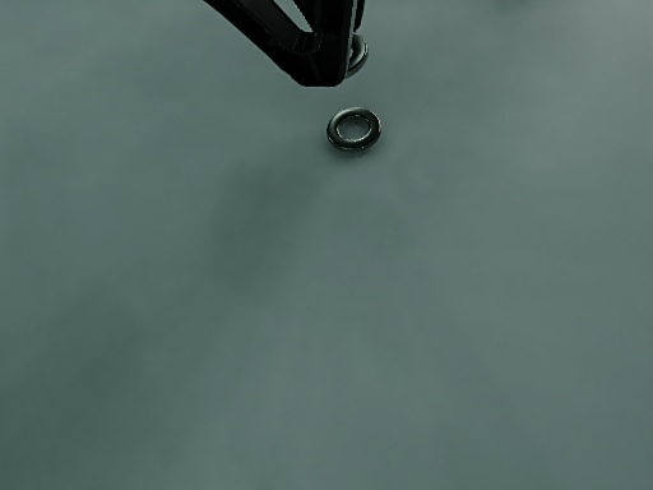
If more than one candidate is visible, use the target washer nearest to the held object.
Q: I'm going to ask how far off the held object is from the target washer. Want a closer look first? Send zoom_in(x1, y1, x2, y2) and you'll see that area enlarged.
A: zoom_in(260, 0, 470, 210)
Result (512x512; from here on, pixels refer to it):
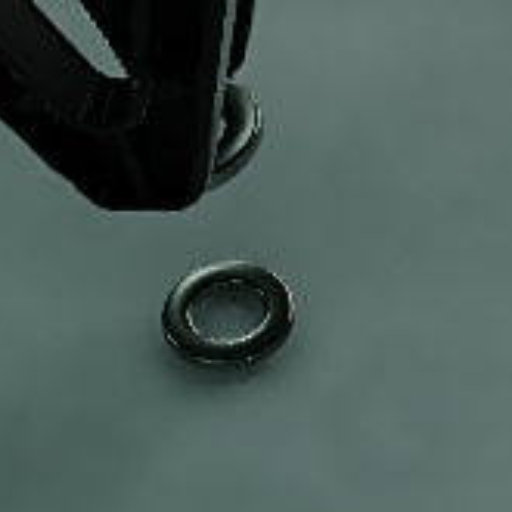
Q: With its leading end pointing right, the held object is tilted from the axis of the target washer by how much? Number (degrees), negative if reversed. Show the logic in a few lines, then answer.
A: Leading end at [184, 144]
10 mm back along its center line: [162, 71]
If it were straight, that would be at [173, 69]
The difference has a component of 11.4 px left
At about 8.9 px/mm, that's 11.4 / 8.9 = 1.3 mm
Its tail end leans asin(1.3 / 10) = 7° that way, so its leading end points right
Answer: 7
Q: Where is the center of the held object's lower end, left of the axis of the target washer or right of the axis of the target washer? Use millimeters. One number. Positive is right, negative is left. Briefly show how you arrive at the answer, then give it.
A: Leading end at [184, 144], target washer at [227, 309]
Gap along the axis ≈ 28.8 mm
Pushed straight on, it lands at [208, 308]
Its miss has a component of 18.0 px left
Scale that way ≈ 6.84 px/mm
Offset = 18.0 / 6.84 = 2.6 mm
Answer: -2.6
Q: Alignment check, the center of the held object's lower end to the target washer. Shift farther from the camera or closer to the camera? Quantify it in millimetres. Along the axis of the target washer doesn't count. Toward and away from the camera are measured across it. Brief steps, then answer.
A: Leading end at [184, 144], target washer at [227, 309]
Gap along the axis ≈ 28.8 mm
Pushed straight on, it lands at [208, 308]
Its miss has a component of 3.5 px farther from the camera
Scale that way ≈ 5.2 px/mm
Offset = 3.5 / 5.2 = 0.7 mm
Answer: 0.7 mm closer
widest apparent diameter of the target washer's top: 134 px
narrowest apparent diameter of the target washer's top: 102 px
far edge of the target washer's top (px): [220, 260]
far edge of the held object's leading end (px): [178, 92]
